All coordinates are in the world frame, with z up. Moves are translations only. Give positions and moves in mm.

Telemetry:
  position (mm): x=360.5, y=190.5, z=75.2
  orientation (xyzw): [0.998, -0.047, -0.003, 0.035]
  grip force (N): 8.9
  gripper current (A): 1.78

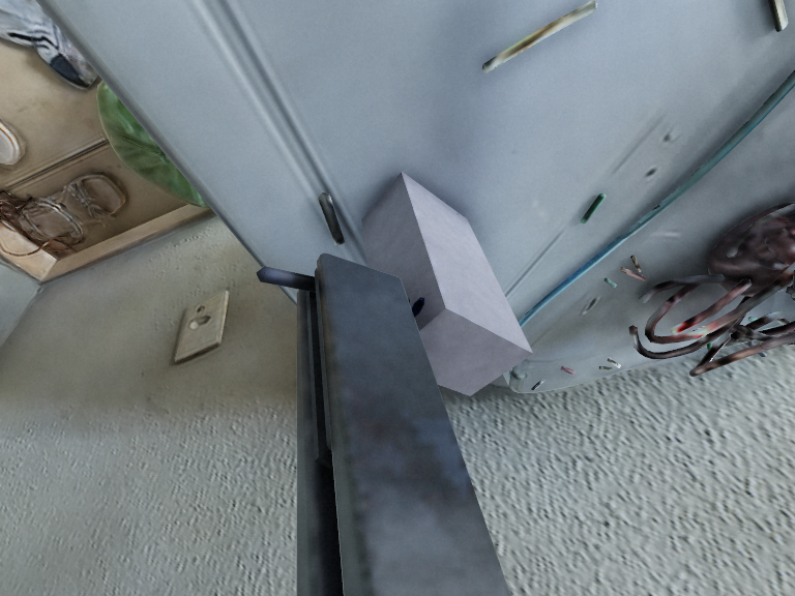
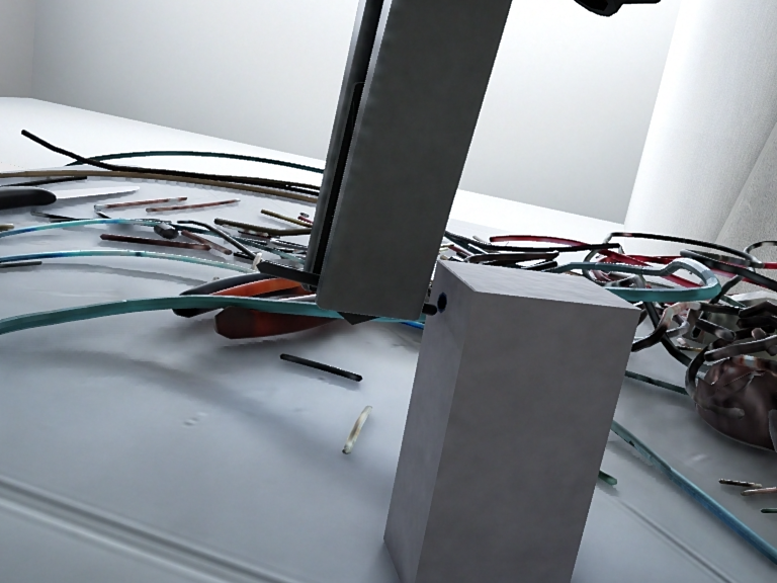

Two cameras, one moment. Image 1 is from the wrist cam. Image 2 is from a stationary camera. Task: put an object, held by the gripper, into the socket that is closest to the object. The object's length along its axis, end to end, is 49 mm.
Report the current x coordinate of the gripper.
360.5
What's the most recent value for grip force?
8.9 N
